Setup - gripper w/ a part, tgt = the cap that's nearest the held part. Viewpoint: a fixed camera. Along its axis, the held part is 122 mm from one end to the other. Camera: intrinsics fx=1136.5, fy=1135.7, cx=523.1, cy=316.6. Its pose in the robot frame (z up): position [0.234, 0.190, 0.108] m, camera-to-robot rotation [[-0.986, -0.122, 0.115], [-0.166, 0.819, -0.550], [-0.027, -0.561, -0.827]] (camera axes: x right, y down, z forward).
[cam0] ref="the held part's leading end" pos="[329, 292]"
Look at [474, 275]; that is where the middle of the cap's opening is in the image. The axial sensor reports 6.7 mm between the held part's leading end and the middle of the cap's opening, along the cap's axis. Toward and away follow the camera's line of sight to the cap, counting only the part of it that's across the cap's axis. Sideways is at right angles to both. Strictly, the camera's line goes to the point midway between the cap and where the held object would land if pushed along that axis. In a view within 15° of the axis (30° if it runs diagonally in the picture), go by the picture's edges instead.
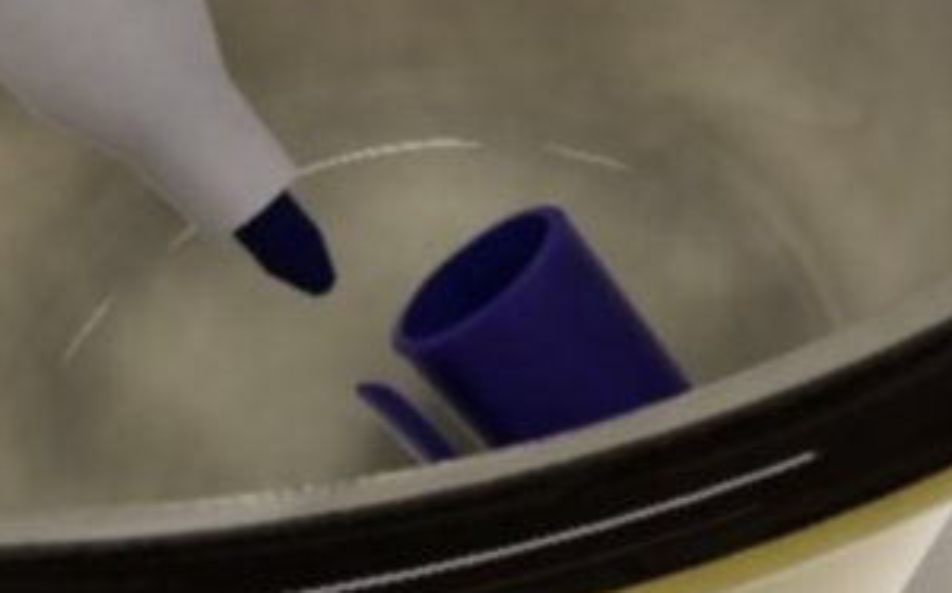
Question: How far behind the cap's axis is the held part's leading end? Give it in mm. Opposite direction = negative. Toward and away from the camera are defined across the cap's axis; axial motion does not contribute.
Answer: -3.3
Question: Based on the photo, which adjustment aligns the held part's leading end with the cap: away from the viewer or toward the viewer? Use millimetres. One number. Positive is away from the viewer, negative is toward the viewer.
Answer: 3.3
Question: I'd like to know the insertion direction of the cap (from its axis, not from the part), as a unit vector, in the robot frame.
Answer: [-0.63, 0.29, -0.72]
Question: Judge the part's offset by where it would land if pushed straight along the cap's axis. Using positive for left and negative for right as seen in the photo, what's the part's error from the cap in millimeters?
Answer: +8.3 mm
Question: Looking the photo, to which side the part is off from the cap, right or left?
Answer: Left
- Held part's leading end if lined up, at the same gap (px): [415, 204]
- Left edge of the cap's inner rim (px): [403, 335]
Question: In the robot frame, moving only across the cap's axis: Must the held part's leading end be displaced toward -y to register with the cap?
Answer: Yes
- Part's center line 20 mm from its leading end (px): [114, 46]
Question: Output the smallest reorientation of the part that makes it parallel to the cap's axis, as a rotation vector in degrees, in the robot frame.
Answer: [-1, 0, 0]
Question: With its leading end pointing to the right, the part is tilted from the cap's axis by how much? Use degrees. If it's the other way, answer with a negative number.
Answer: 0
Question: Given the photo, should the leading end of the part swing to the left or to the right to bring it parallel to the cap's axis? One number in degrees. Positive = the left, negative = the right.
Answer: 0
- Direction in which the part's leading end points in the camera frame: [0.58, 0.73, 0.36]
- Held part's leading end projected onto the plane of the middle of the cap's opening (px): [393, 363]
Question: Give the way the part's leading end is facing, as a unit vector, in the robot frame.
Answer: [-0.62, 0.30, -0.72]
